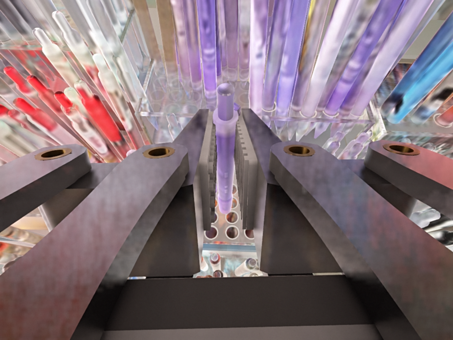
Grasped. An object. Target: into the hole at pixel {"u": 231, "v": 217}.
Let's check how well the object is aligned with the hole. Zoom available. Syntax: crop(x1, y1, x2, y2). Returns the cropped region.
crop(170, 170, 270, 270)
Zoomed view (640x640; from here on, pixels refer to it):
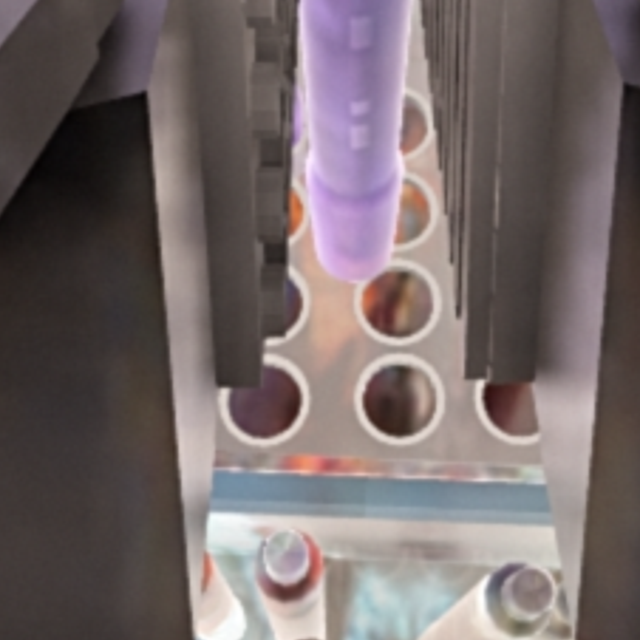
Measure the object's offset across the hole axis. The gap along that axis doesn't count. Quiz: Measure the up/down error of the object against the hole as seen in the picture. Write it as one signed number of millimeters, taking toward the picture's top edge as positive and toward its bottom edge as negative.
-2.8 mm
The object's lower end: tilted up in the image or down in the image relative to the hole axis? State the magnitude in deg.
0°
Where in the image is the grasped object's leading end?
(354, 278)
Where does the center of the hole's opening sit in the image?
(397, 301)
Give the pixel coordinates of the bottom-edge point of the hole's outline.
(398, 338)
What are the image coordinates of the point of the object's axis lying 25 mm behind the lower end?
(354, 221)
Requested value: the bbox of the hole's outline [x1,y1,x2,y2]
[360, 265, 434, 337]
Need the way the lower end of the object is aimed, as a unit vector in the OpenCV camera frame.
[-0.01, 0.46, 0.89]
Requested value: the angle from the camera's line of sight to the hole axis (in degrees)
15
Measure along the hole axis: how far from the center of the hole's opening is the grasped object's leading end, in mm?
22.7 mm
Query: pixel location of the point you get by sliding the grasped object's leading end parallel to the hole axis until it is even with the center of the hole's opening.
(353, 319)
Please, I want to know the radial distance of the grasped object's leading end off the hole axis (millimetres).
7.5
